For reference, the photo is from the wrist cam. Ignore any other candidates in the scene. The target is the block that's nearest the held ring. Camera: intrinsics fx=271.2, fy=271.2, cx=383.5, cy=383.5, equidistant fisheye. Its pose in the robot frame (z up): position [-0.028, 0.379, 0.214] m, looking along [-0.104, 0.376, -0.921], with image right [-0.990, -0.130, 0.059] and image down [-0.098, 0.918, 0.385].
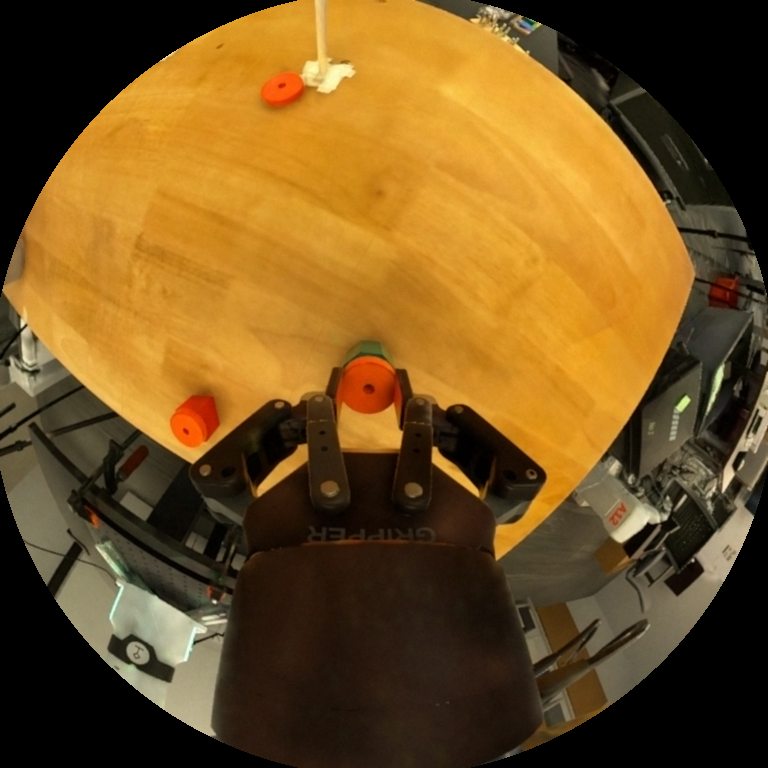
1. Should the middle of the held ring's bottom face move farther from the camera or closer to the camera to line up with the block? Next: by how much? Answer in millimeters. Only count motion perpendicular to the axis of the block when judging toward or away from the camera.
farther, 3 mm
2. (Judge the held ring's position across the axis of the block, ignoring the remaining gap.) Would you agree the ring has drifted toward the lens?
Yes
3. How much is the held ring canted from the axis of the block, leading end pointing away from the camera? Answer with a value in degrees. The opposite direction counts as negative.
-5.3
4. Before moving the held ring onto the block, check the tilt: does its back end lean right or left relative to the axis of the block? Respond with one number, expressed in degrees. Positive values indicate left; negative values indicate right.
0.8
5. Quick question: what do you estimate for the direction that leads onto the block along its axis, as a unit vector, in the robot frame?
[0.00, 0.00, -1.00]
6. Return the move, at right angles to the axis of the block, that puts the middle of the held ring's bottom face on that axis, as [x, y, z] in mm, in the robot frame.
[-0.2, 2.5, 0.0]
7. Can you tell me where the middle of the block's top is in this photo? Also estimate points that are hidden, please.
(368, 378)
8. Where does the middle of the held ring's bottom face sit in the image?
(368, 382)
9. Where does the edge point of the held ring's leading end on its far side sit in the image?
(369, 406)
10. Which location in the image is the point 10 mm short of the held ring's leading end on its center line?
(368, 389)
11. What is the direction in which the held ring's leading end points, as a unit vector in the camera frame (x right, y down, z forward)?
[-0.04, -0.47, 0.88]
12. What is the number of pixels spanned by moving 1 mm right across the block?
1.4
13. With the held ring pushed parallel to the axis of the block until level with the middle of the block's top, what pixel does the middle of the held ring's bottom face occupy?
(368, 375)
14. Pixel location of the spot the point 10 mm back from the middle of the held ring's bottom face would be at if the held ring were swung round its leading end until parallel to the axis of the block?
(369, 388)
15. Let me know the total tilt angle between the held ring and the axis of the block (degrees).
5.3°
